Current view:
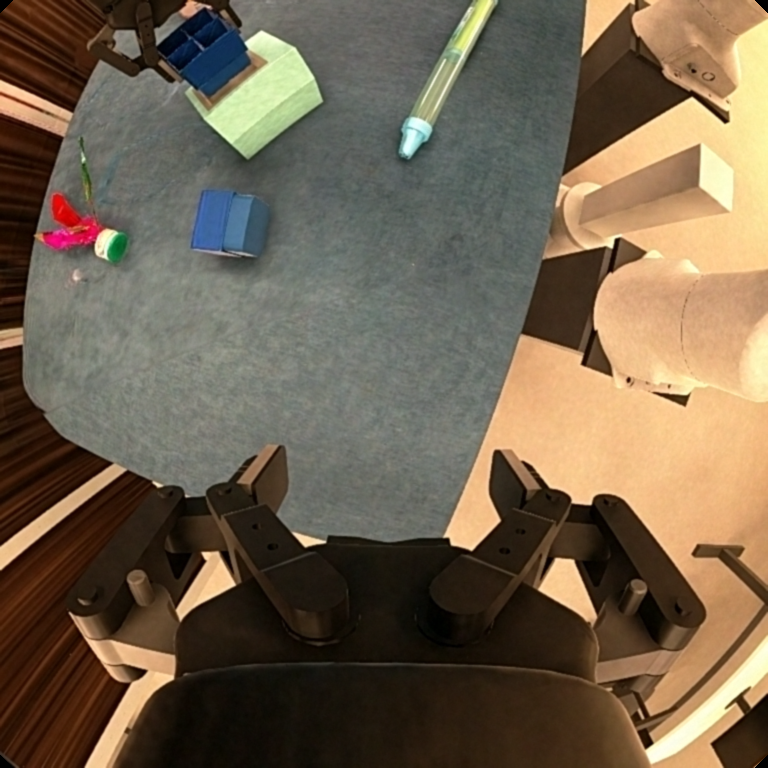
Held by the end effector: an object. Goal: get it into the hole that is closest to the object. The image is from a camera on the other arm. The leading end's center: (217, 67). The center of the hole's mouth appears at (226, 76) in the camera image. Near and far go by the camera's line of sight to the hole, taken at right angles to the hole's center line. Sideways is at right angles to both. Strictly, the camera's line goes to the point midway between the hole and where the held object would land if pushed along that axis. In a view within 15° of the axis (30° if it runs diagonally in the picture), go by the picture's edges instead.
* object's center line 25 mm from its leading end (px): (207, 55)
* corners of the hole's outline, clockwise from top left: (195, 88), (241, 50), (262, 64), (211, 106)
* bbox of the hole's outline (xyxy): [195, 50, 262, 106]
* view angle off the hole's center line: 65°
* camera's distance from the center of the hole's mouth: 44.6 cm
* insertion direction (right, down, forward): [0.26, 0.06, 0.96]
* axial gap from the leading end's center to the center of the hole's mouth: 15 mm
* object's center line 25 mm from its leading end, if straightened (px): (204, 53)
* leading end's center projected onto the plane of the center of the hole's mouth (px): (225, 75)
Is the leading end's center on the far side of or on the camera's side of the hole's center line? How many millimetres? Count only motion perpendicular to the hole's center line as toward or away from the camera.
Hard to tell from this view: somewhere between 1 mm to the far side and 13 mm to the far side. A closer look or another angle would help.
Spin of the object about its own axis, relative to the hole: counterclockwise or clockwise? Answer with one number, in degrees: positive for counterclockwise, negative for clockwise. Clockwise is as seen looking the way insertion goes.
1
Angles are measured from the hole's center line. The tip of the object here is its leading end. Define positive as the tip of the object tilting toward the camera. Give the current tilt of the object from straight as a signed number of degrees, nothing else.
-19
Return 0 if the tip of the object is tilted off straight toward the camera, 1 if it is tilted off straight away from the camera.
1
